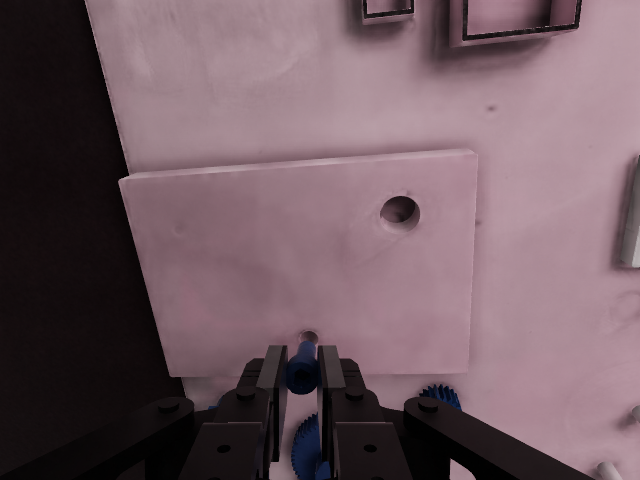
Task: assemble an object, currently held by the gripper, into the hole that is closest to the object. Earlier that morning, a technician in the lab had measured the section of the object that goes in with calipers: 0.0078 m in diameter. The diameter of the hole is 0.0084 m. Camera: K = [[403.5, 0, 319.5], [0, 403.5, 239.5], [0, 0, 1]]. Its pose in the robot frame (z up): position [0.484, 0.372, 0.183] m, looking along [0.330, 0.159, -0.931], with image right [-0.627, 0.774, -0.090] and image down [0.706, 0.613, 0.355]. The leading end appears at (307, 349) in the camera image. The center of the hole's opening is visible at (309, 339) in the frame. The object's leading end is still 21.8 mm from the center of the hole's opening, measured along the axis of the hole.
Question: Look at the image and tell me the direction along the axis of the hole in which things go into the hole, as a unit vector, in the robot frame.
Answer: [0.00, 0.00, -1.00]
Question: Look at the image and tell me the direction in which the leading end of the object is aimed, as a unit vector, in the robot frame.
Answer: [0.21, 0.12, -0.97]
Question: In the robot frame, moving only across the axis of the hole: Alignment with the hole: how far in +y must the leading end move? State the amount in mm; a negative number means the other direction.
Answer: +5.0
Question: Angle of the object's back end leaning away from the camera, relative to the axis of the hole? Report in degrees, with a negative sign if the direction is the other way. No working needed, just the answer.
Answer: -14
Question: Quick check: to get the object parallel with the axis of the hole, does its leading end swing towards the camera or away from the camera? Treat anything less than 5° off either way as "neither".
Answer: Towards
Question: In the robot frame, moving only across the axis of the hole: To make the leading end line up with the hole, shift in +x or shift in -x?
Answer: +x
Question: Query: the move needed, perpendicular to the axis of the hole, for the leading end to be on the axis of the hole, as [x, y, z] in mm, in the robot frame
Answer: [8.9, 5.0, 0.0]
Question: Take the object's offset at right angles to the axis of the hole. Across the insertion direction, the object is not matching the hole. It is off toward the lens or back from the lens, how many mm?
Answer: Toward the lens, 10.2 mm.
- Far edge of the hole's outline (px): (307, 346)
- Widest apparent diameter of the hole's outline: 17 px
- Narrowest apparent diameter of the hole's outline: 15 px
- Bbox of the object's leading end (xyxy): [297, 340, 316, 358]
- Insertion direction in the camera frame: [0.09, -0.35, 0.93]
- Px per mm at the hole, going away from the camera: 1.8
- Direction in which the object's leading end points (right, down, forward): [0.05, -0.12, 0.99]
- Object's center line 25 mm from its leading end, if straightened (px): (298, 391)
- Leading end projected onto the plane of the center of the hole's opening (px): (312, 320)
